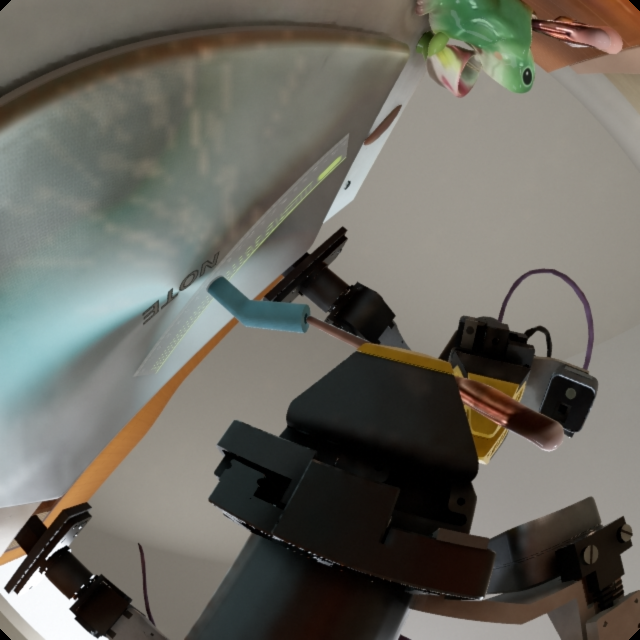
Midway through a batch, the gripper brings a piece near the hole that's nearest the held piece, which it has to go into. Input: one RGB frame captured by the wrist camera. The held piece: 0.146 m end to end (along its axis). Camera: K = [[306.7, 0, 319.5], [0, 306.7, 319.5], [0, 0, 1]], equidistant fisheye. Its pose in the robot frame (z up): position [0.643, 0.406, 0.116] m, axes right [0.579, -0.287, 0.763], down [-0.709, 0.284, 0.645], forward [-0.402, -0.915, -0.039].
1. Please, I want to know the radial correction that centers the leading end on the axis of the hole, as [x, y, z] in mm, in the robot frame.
[-0.7, -1.7, 0.5]
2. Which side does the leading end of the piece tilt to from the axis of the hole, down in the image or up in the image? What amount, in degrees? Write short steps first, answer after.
Leading end at (307, 318)
50 mm back along its center line: (383, 357)
If it were straight, that would be at (396, 326)
The difference has a component of 30.7 px down in the image
At about 1.95 px/mm, that's 30.7 / 1.95 = 15.7 mm
Its back end leans asin(15.7 / 50) = 18° that way, so its leading end points up in the image
=> 18° up
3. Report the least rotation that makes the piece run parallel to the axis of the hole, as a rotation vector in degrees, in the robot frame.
[17, 13, -13]
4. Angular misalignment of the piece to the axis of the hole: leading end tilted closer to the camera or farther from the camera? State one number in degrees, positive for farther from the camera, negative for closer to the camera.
17
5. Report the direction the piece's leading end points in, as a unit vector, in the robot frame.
[-0.37, -0.35, -0.86]
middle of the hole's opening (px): (306, 318)
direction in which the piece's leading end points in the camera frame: [-0.77, -0.39, 0.51]
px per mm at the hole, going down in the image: 1.7
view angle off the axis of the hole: 72°
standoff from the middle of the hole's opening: 1.3 mm
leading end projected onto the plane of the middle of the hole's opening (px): (305, 318)
